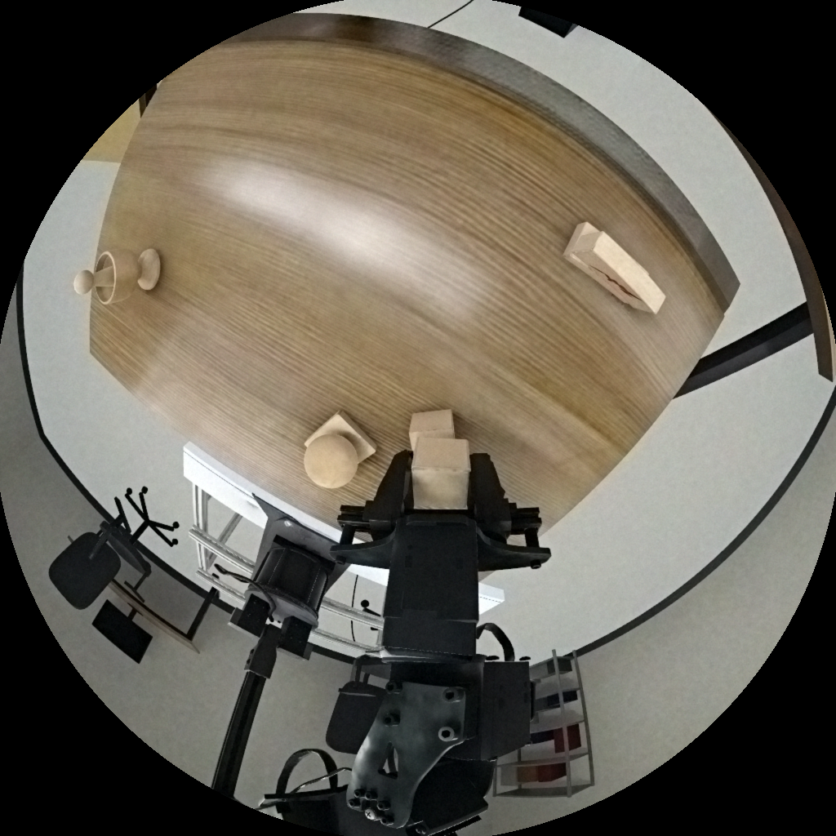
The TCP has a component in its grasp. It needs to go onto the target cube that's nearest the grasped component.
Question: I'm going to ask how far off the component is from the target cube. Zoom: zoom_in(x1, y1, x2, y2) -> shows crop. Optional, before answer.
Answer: zoom_in(360, 380, 510, 530)
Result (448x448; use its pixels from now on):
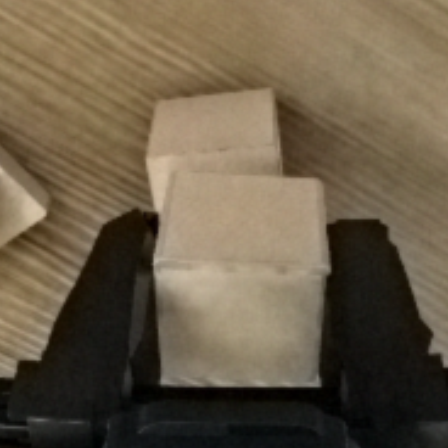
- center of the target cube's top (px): (218, 204)
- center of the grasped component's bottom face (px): (243, 235)
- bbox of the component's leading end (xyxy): [167, 168, 326, 295]
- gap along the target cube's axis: 21.1 mm
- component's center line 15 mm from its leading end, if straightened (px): (242, 280)
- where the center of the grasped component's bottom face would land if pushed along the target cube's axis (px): (243, 182)
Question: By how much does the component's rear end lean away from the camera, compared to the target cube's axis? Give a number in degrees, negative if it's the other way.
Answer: +1
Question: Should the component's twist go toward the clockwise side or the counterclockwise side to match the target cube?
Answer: counterclockwise
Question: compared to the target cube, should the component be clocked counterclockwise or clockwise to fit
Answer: counterclockwise
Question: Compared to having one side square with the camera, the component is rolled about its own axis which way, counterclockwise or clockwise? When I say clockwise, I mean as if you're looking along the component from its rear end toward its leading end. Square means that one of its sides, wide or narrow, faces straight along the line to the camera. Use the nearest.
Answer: clockwise
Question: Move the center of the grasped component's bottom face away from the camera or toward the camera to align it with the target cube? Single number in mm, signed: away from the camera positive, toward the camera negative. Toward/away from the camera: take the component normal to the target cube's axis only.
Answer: +6.3
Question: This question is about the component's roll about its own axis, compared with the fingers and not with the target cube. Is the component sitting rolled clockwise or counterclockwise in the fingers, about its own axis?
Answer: clockwise
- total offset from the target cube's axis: 8.4 mm
